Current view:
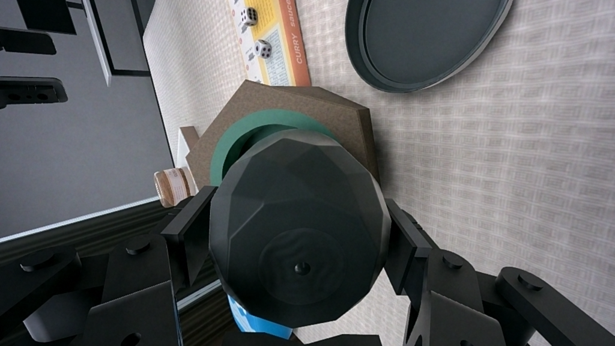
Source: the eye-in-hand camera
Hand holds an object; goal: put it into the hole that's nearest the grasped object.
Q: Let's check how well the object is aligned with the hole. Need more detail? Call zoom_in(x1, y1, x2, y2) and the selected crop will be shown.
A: zoom_in(160, 16, 490, 346)
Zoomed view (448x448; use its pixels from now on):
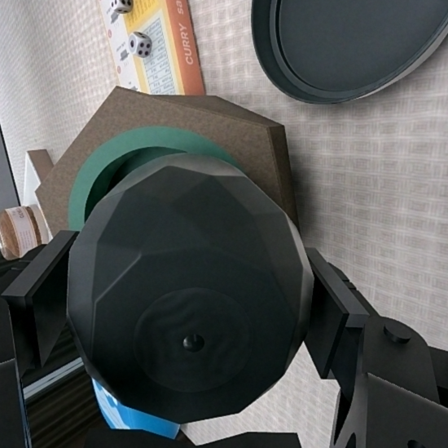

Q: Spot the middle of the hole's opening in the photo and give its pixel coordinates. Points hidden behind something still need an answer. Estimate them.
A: [161, 231]

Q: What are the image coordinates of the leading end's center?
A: [187, 240]

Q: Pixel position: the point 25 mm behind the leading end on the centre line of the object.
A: [189, 264]

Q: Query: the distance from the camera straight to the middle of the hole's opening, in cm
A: 14.3 cm

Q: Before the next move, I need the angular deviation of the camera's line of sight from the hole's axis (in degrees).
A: 25

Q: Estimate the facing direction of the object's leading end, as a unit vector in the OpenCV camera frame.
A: [-0.06, -0.25, 0.97]

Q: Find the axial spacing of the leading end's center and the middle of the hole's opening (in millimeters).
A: 11

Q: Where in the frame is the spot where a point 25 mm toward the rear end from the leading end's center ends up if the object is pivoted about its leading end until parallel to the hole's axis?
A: [172, 265]

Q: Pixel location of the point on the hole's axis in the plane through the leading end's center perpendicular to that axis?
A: [153, 239]

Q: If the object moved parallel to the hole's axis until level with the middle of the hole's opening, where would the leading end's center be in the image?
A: [192, 232]

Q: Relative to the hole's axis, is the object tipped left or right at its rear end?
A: Right

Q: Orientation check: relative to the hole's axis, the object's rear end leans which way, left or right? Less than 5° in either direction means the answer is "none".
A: Right
